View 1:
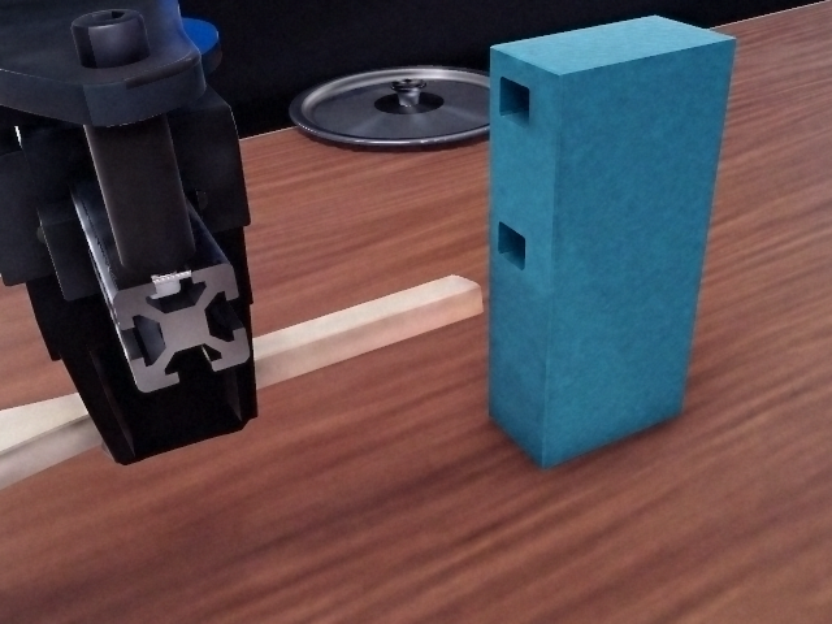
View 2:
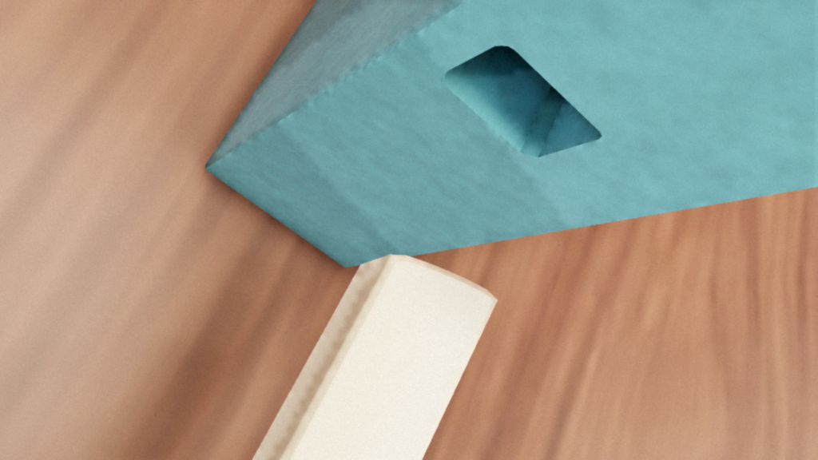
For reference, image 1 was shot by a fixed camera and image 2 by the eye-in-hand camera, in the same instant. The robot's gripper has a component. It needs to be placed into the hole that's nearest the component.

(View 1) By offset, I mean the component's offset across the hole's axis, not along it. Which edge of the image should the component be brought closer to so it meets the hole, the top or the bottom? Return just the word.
top
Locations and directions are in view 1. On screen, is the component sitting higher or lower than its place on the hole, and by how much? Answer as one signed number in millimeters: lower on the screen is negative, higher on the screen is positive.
-6 mm
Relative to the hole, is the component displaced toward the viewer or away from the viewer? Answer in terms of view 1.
Away from the viewer
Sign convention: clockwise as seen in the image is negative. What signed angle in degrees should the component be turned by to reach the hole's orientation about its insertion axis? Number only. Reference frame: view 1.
-7
